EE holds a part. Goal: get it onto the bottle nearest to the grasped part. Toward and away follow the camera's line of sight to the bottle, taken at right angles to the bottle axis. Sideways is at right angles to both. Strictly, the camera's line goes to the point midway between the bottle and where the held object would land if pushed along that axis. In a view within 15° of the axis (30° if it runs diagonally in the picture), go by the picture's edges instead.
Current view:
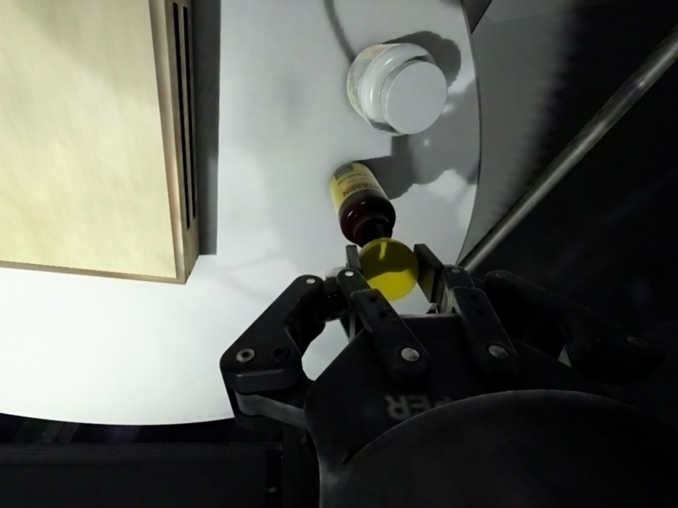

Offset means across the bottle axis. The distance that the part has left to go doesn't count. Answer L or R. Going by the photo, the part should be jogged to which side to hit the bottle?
R
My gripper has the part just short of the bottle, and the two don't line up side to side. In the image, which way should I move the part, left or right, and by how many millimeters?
Right, 2.6 mm
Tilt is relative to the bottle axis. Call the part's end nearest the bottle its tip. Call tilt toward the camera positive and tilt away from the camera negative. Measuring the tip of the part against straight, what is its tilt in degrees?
-27.5°
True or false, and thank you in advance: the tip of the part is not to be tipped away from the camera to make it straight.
True
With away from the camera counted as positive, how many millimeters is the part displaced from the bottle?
-8.0 mm
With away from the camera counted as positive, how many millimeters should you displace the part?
8.0 mm
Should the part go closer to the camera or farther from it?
Farther
